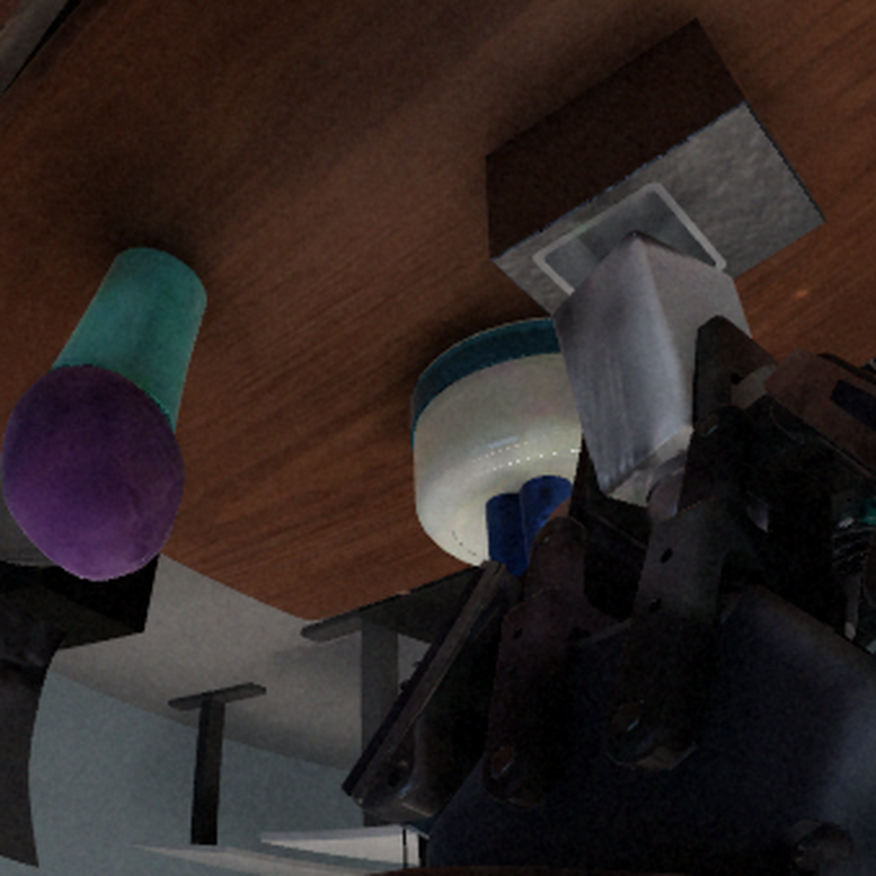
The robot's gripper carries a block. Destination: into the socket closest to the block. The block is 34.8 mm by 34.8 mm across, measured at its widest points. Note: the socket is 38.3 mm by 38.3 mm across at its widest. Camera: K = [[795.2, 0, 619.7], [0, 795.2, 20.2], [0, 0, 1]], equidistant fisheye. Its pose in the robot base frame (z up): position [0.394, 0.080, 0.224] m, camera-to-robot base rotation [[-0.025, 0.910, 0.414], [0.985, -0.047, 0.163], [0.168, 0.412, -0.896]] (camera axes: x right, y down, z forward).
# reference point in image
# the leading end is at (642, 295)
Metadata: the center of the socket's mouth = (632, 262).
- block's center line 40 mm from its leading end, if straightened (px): (676, 416)
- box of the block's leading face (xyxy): [548, 224, 734, 356]
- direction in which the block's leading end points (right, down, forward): [-0.17, -0.40, 0.90]
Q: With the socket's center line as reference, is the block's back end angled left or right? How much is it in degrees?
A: 0°
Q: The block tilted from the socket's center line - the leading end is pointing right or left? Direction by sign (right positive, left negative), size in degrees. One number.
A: 0
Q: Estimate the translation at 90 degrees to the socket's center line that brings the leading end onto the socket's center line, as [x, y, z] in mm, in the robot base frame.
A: [11.4, 2.5, 0.0]
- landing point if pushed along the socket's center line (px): (625, 233)
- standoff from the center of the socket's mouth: 25.7 mm
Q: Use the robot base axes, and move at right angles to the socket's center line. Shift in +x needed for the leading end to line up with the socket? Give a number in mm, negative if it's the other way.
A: 11.4
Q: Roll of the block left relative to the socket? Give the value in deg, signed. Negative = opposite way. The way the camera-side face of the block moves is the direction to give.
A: 19
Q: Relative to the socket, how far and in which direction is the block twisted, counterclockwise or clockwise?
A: It's twisted 19° counterclockwise.
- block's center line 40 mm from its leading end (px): (677, 415)
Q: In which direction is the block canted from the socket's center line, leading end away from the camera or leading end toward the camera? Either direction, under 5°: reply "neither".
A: neither
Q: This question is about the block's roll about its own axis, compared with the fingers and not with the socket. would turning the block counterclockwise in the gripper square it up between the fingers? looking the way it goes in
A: no
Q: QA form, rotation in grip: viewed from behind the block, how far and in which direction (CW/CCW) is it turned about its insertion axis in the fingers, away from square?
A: 6° CCW
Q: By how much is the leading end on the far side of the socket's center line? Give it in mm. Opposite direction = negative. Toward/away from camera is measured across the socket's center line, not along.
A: -11.7
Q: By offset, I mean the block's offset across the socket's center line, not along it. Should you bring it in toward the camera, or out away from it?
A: Out away from it
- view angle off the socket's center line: 43°
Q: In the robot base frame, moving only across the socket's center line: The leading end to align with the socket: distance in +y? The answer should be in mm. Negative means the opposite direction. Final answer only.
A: 2.5
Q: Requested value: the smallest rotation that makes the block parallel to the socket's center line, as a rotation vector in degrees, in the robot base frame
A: [0, 1, 0]
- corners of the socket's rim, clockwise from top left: (540, 257), (653, 188), (718, 265), (613, 326)
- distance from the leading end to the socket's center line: 11.7 mm
